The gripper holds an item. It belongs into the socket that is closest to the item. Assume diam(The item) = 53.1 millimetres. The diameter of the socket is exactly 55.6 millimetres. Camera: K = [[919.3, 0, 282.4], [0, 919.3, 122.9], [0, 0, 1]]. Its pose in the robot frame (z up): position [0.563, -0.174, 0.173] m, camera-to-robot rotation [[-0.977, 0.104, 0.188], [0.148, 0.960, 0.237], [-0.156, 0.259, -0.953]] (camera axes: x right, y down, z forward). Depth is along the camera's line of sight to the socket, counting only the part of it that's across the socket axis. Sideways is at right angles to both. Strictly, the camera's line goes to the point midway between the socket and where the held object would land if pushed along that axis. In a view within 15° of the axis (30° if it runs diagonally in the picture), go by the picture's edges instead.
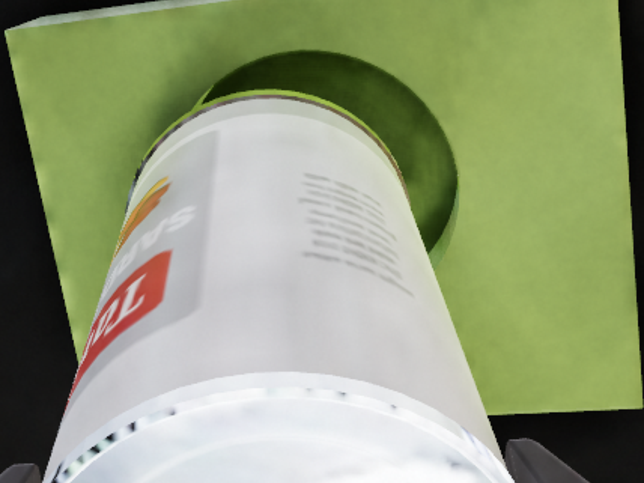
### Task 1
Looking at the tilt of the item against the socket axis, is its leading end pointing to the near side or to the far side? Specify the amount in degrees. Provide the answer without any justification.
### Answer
0 degrees

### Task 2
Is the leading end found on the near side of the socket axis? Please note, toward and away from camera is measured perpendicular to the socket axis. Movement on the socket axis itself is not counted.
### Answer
no

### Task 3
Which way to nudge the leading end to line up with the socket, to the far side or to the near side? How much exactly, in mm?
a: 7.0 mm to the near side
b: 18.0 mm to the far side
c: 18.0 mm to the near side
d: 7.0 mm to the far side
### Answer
a

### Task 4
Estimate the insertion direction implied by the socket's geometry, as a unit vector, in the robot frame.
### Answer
[0.00, 0.00, -1.00]

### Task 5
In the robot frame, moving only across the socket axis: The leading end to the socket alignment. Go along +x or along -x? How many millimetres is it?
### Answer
7.9 mm -x

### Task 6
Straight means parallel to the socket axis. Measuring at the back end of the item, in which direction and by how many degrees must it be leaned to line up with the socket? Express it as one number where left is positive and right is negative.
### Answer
+11°

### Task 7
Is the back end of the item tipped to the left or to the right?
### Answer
right

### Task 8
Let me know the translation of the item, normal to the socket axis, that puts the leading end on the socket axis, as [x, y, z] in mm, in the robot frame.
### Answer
[-7.9, -3.5, 0.0]

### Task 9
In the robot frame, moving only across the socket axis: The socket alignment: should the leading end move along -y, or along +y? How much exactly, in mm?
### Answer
3.5 mm -y

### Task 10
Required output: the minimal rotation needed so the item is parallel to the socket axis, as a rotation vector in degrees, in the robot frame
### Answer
[6, 10, 0]

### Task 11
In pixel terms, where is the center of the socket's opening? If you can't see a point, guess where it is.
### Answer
(311, 193)

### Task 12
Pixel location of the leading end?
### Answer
(268, 224)

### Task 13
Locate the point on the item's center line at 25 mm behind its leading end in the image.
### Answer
(270, 292)

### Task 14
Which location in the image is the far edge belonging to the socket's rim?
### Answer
(259, 313)

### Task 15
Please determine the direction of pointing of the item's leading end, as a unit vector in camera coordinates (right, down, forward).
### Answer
[-0.03, -0.34, 0.94]

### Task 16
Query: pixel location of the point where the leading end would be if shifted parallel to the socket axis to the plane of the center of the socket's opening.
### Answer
(273, 214)
